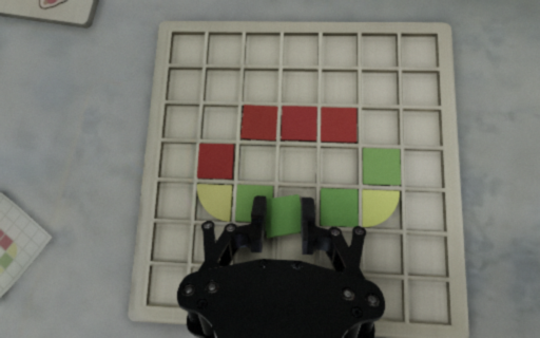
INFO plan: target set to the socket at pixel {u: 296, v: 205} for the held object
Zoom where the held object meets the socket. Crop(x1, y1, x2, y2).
crop(240, 170, 350, 280)
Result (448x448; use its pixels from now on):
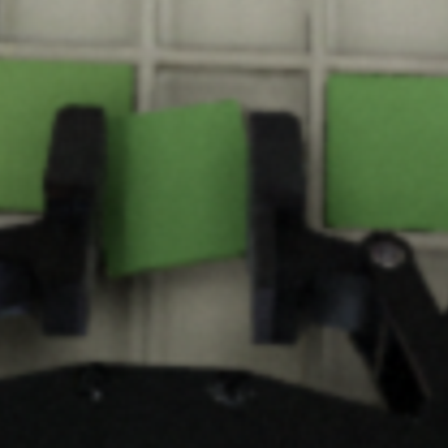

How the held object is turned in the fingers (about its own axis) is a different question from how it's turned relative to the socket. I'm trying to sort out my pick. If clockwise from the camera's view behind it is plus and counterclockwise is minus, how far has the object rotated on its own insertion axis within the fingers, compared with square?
-11°

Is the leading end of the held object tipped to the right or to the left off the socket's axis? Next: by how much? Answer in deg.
Unclear from this view: probably between 39° left and 7° right. A closer look or another angle would help.

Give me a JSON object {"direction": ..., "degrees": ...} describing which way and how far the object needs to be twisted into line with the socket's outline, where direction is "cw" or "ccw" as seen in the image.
{"direction": "cw", "degrees": 11}

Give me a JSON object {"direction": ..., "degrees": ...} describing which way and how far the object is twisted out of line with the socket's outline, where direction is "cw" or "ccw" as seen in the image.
{"direction": "ccw", "degrees": 11}

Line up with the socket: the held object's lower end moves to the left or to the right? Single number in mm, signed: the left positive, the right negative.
-9

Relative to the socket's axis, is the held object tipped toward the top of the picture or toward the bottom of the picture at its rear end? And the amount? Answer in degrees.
Hard to tell from this view: probably between 59° up and 13° up. I'd look again from closer, or from another side.

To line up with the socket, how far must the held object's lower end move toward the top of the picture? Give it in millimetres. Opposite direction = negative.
7
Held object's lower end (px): (175, 189)
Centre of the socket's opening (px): (230, 145)
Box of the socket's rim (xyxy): [149, 64, 310, 228]
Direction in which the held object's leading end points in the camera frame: [0.05, 0.44, 0.90]

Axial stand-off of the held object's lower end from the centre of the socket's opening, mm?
Hard to tell from nearly end-on: probably 0 to 17 mm. A side view would help.
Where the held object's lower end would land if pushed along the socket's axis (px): (175, 188)
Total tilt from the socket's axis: 18°
